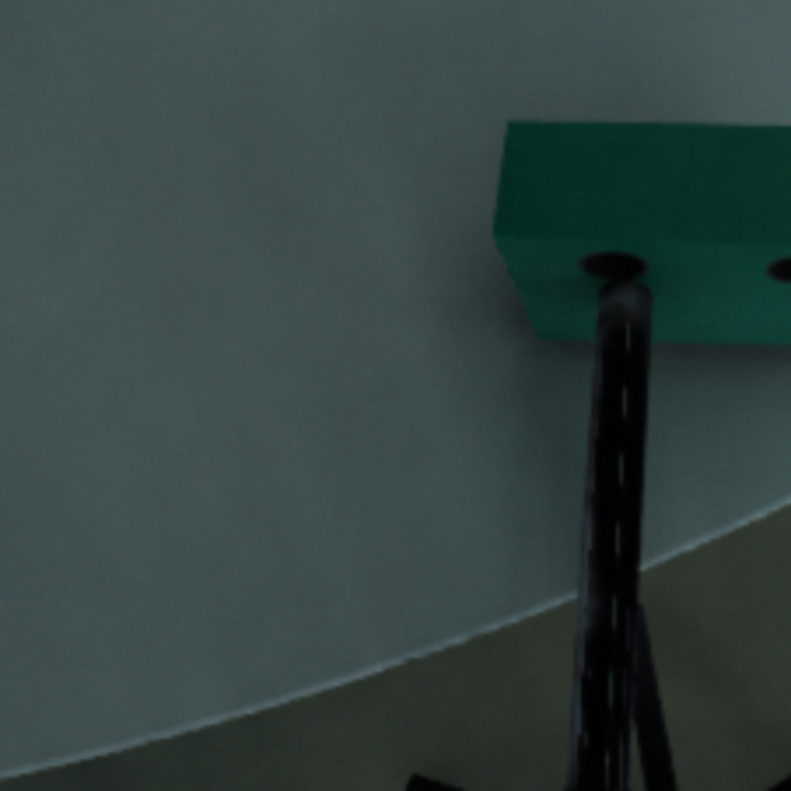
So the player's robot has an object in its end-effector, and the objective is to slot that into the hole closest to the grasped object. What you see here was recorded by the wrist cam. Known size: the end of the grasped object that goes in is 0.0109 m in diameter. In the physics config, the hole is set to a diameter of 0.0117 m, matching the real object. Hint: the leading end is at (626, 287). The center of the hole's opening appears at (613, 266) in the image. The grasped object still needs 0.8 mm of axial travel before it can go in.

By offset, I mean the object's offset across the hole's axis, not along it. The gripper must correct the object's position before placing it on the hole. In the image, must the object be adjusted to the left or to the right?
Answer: To the left

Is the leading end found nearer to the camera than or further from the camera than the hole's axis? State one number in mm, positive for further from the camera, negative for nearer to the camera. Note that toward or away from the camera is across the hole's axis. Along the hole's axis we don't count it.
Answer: +9

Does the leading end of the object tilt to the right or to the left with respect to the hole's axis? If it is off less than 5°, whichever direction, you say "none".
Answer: none

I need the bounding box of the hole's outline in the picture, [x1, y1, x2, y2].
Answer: [582, 253, 644, 278]

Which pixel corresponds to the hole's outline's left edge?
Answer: (582, 264)

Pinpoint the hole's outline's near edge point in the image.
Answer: (614, 253)

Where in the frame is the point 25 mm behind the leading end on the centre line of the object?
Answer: (618, 409)

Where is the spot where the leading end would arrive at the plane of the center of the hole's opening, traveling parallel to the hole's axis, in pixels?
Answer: (626, 284)
